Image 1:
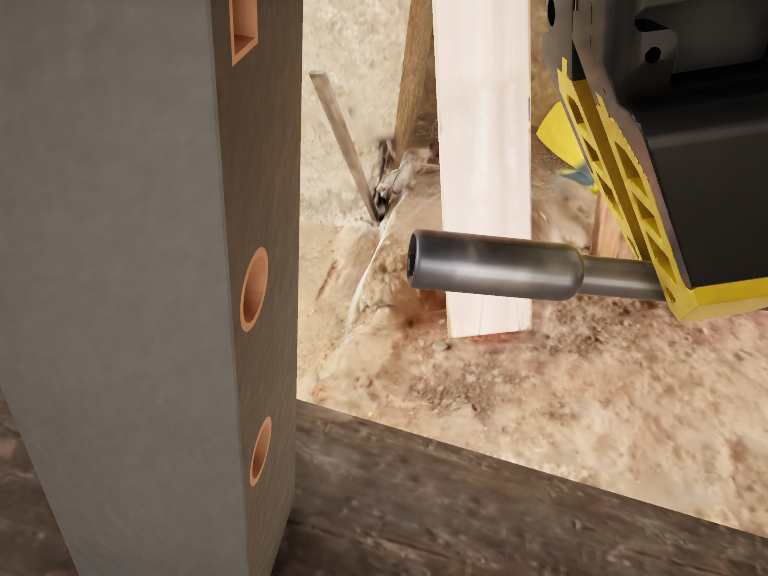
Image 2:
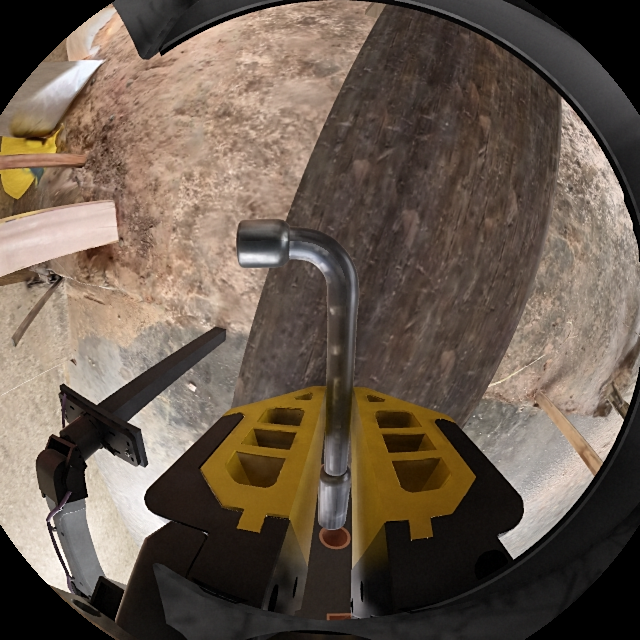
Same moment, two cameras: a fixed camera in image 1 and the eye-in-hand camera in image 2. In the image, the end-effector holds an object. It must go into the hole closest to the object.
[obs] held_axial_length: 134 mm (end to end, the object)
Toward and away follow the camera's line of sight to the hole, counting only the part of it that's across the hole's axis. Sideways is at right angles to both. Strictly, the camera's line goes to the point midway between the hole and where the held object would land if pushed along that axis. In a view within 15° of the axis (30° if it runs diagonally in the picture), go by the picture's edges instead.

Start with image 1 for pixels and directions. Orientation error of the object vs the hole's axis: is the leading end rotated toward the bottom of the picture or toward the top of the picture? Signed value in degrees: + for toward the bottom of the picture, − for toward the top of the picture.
6
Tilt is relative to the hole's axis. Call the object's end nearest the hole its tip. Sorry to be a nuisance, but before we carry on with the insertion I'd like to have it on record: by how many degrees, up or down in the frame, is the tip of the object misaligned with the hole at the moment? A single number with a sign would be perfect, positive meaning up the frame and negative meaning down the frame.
-6°
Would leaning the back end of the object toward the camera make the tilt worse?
No
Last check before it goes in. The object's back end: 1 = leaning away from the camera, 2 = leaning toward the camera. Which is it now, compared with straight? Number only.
1
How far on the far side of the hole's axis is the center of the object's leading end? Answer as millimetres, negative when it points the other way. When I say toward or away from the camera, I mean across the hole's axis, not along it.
3
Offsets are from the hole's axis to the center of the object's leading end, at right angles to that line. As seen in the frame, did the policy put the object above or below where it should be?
Above
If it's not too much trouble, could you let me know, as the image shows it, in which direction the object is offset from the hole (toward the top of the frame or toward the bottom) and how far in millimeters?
Toward the top of the frame, 13 mm
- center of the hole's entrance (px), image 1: (254, 289)
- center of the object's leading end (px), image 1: (410, 258)
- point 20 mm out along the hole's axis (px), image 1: (340, 304)
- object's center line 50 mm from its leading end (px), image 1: (615, 275)
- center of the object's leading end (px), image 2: (331, 520)
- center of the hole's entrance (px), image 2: (335, 536)
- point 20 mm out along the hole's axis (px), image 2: (343, 521)
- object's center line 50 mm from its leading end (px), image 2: (334, 450)
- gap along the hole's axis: 34 mm
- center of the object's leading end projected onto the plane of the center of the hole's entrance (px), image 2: (318, 546)
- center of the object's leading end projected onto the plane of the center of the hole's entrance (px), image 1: (268, 233)
